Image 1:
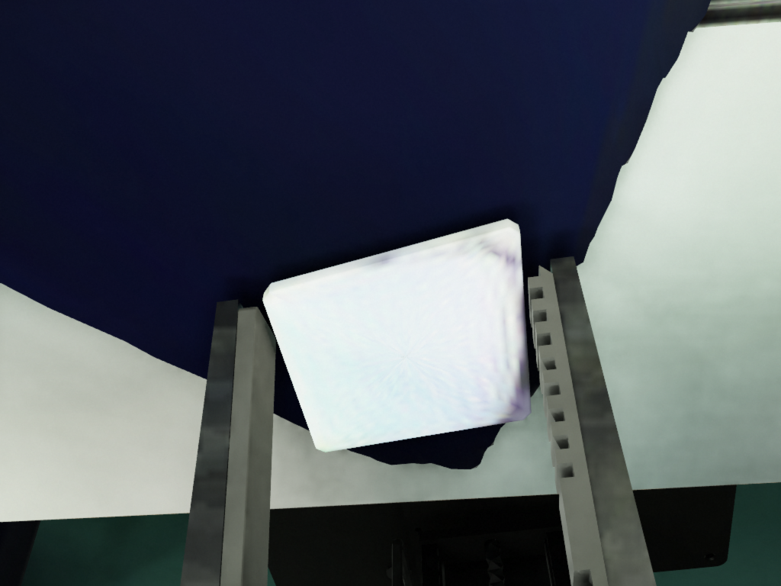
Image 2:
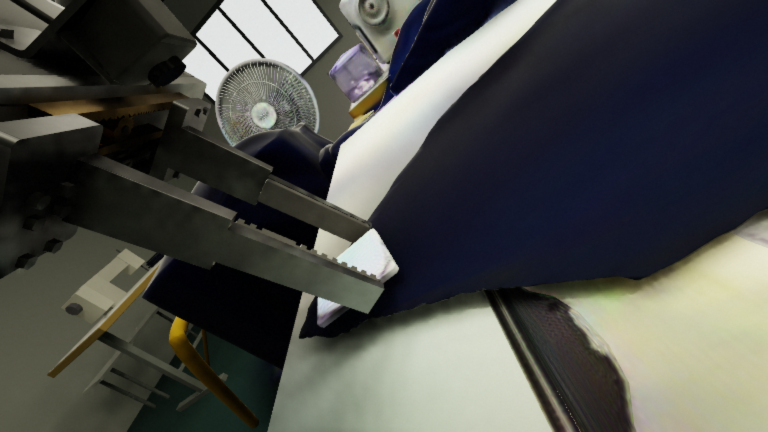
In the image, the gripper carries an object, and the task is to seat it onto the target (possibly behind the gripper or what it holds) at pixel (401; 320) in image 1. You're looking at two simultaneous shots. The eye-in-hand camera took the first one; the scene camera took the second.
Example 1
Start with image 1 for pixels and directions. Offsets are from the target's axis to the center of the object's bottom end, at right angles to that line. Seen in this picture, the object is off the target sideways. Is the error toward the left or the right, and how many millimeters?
Toward the right, 1 mm
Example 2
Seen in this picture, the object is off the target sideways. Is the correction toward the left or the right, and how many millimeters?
Toward the left, 1 mm
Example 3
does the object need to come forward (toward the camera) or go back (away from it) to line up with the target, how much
forward, 2 mm
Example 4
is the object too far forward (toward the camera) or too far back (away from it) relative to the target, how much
too far back, 2 mm
